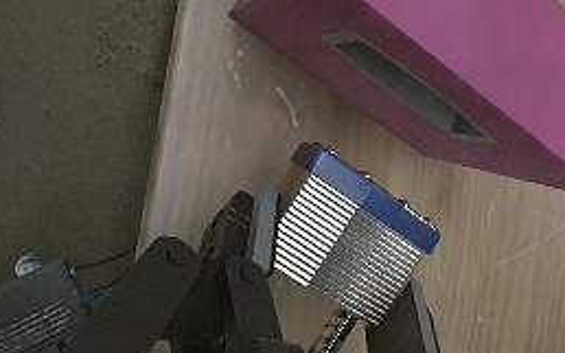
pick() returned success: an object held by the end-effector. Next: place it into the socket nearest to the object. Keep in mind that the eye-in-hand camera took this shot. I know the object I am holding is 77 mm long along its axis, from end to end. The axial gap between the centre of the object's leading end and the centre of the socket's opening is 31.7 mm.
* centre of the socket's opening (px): (409, 90)
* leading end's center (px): (376, 181)
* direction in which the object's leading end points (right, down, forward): [0.55, -0.82, 0.16]
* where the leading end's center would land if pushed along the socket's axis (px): (425, 100)
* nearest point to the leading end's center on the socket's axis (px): (360, 171)
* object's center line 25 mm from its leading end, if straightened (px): (335, 248)
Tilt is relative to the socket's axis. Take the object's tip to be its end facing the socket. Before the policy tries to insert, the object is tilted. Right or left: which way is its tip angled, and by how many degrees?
Right, 2 degrees
